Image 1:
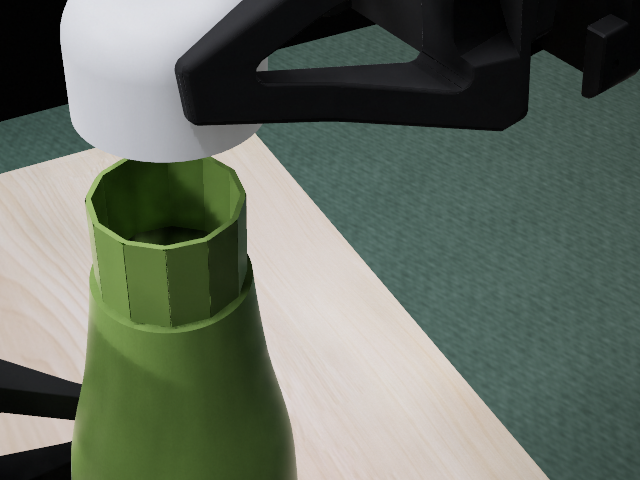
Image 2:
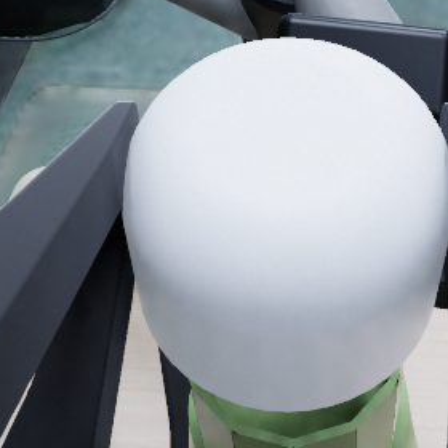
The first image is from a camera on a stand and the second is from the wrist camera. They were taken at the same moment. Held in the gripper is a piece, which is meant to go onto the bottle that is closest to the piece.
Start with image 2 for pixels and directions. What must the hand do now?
Tilt the piece's top 3 degrees left, pivoting on its lower end. Shift the piece 2.3 mm away from the camera. Then push it straight on.
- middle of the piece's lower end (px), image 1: [170, 107]
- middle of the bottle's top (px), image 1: [166, 195]
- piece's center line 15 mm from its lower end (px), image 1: [165, 46]
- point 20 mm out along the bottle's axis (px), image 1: [161, 126]
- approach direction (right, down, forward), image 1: [-0.04, 0.75, 0.66]
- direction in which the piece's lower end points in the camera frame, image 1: [-0.02, 0.78, 0.62]
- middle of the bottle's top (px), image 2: [293, 328]
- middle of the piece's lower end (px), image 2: [287, 259]
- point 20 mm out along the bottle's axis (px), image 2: [289, 261]
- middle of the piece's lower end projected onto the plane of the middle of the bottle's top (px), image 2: [293, 341]
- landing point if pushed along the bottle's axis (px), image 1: [174, 192]
